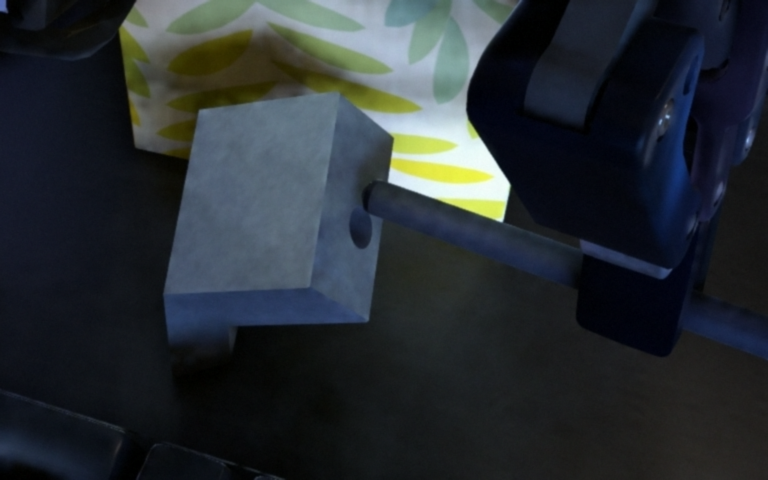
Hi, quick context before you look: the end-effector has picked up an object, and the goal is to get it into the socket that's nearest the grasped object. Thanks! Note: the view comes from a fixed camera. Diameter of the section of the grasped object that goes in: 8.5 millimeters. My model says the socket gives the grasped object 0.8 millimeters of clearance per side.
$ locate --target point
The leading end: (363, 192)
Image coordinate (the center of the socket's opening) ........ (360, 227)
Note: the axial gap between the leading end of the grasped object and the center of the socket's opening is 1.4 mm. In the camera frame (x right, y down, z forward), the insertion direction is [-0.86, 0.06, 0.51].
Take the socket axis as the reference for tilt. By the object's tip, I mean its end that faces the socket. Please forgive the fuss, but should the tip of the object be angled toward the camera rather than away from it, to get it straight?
No
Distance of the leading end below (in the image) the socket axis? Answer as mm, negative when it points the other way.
-8.0
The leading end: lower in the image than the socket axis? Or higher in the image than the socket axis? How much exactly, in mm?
Higher, 8.0 mm
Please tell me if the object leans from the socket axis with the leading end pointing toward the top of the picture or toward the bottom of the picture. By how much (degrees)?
Up, 22°
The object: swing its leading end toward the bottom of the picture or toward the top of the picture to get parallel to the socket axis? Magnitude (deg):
Down, 22°
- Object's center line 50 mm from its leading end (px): (560, 263)
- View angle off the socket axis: 58°
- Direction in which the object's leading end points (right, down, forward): [-0.86, -0.32, 0.40]
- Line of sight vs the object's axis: 65°
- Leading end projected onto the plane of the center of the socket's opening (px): (358, 193)
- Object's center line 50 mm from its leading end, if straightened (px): (563, 175)
